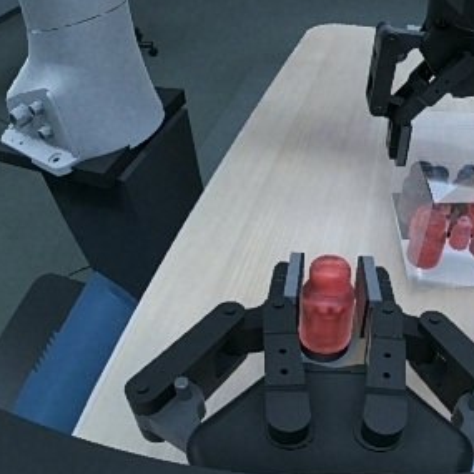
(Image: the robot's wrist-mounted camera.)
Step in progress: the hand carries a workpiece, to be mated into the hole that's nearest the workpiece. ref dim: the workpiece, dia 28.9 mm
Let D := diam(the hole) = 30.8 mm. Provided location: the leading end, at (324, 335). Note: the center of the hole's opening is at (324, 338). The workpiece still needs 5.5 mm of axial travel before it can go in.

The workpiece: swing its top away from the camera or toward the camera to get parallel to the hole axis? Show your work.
If it were straight, the workpiece would be seen about 28° from end-on
It's seen about 41° from end-on
Its top leans 41 - 28 = 13° away from the camera, so its leading end points toward the camera
Answer: Toward
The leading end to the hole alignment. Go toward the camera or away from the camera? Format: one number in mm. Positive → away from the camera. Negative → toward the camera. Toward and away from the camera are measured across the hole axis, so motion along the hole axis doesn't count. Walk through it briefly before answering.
Leading end at (324, 335), hole at (324, 338)
Gap along the axis ≈ 5.5 mm
Pushed straight in, it lands at (324, 339)
Its miss has a component of 0.5 px toward the camera
Scale that way ≈ 1.51 px/mm
Offset = 0.5 / 1.51 = 0.3 mm
Answer: +0.3
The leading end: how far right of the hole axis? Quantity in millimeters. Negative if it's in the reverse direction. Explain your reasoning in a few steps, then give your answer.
Leading end at (324, 335), hole at (324, 338)
Gap along the axis ≈ 5.5 mm
Pushed straight in, it lands at (324, 339)
Its miss has a component of 0.6 px right
Scale that way ≈ 1.74 px/mm
Offset = 0.6 / 1.74 = 0.3 mm
Answer: +0.3
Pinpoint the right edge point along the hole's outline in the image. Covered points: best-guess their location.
(350, 340)
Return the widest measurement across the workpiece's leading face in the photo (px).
51
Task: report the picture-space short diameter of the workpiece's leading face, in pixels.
37
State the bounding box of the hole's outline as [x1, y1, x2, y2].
[297, 316, 350, 362]
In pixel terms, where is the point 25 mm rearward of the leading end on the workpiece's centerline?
(327, 304)
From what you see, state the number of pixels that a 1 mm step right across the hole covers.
1.7
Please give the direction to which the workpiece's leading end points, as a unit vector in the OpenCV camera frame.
[-0.03, 0.90, 0.44]
